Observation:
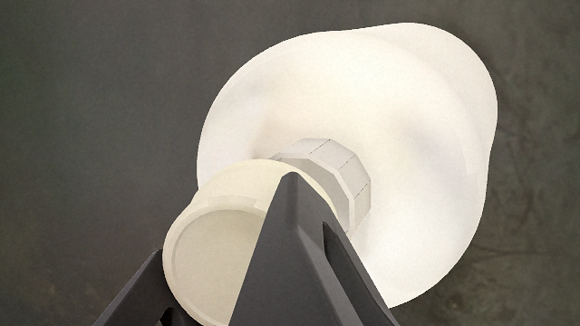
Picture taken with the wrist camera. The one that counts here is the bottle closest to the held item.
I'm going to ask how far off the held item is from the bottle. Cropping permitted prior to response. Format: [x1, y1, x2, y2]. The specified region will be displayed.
[180, 6, 500, 326]
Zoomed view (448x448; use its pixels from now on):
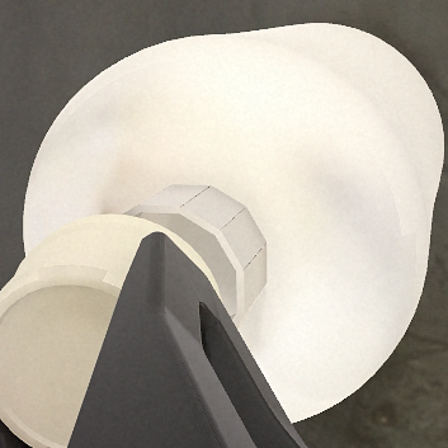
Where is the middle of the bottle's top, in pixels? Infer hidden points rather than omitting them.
[162, 287]
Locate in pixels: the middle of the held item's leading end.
[118, 312]
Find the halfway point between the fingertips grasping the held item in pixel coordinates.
[79, 311]
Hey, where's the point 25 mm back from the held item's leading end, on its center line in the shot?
[80, 372]
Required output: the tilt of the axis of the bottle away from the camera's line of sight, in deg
25°
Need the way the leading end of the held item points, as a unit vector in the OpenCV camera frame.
[0.21, -0.29, 0.93]
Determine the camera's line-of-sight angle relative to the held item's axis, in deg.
27°
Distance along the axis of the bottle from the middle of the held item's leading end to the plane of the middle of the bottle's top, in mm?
3.3 mm
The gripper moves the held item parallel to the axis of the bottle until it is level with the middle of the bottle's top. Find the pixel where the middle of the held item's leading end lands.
[124, 307]
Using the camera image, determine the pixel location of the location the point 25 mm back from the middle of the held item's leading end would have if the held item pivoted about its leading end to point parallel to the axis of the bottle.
[63, 361]
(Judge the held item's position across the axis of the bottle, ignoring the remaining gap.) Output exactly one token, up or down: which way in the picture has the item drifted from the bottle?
down
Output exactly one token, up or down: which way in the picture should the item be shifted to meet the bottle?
up
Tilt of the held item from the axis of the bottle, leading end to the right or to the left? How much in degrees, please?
left, 6°
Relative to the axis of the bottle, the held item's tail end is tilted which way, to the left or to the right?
right
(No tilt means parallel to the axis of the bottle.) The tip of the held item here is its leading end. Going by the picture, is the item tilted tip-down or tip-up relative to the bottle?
tip-up
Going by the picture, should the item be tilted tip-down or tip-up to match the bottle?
tip-down
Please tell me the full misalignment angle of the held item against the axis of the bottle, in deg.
8°
